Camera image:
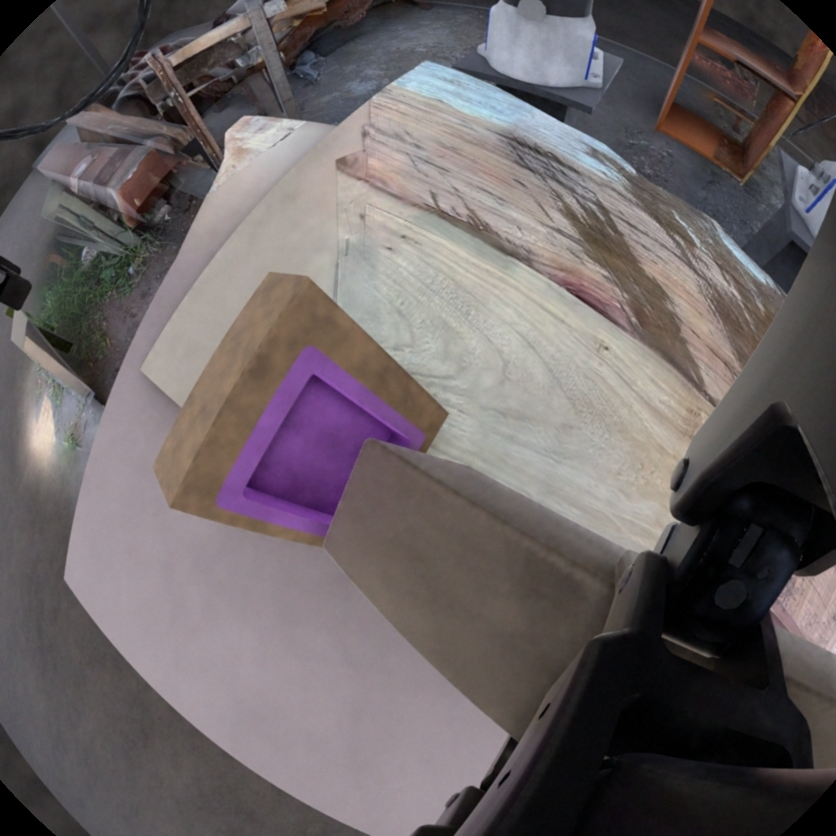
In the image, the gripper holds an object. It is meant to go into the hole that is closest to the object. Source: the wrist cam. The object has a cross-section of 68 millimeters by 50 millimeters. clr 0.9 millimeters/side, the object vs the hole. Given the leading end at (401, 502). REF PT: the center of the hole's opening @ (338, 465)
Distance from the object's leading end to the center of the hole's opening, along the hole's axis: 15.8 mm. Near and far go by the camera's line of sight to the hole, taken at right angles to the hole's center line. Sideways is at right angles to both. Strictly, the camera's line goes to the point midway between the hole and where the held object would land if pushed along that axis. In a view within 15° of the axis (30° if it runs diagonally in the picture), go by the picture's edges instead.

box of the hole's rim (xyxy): [239, 369, 412, 532]
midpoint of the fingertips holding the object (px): (603, 653)
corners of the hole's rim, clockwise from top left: (314, 369), (412, 440), (357, 532), (239, 496)
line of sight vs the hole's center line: 46°
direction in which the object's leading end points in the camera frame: [-0.63, -0.30, 0.72]
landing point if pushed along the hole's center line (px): (378, 486)
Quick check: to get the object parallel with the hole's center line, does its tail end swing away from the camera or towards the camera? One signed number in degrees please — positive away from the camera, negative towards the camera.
+8
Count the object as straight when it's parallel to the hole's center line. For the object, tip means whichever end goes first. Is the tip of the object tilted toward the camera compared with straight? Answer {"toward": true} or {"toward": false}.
{"toward": false}
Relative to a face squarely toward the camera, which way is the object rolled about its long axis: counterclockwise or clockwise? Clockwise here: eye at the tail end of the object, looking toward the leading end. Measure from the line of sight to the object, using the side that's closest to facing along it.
counterclockwise
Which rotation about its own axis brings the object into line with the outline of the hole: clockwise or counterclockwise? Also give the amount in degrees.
12° clockwise
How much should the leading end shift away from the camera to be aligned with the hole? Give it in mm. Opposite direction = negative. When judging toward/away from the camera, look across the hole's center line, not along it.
-30
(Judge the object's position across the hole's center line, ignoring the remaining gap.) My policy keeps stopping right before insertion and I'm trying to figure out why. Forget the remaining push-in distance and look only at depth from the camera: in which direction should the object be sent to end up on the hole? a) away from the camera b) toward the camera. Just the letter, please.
b
